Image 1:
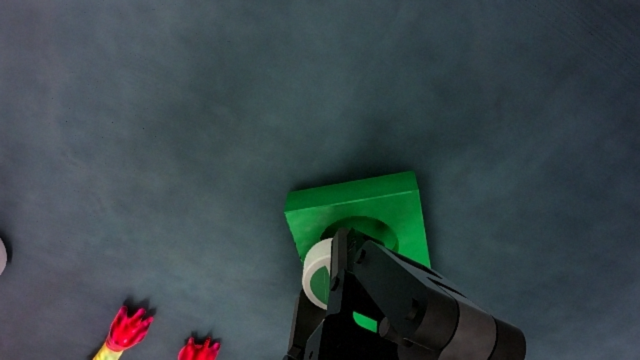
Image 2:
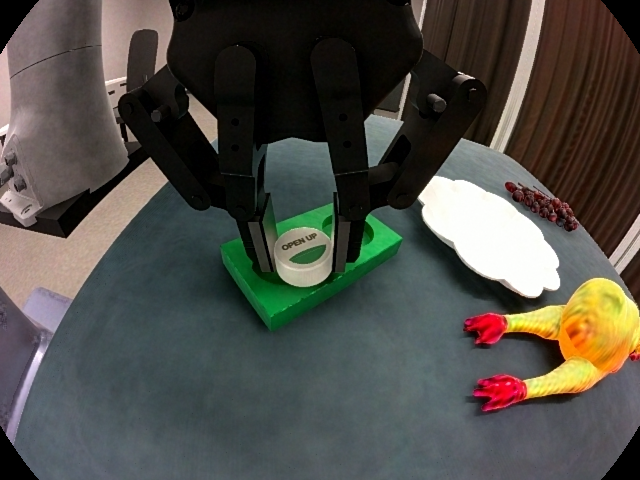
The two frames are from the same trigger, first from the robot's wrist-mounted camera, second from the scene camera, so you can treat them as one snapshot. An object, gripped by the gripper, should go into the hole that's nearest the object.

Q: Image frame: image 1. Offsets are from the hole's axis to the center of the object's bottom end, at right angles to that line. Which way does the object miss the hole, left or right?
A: left

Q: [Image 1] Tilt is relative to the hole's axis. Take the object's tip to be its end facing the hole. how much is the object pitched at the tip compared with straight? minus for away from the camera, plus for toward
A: -9°

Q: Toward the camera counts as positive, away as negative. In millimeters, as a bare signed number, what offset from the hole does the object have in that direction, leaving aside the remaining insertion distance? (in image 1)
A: -9.3
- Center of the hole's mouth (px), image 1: x=358, y=247
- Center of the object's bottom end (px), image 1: x=337, y=266
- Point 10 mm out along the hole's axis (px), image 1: x=359, y=262
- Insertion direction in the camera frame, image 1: [0.06, -0.54, 0.84]
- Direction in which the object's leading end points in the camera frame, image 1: [0.06, -0.41, 0.91]
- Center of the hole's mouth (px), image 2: x=282, y=259
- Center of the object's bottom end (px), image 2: x=304, y=263
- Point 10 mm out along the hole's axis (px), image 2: x=282, y=246
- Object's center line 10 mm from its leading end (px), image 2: x=303, y=251
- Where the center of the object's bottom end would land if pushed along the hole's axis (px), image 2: x=304, y=267
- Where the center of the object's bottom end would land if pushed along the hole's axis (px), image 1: x=337, y=262

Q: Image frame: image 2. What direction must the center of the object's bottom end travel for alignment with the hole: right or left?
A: Left

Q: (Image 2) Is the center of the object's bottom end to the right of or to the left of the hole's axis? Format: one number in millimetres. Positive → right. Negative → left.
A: 12.6
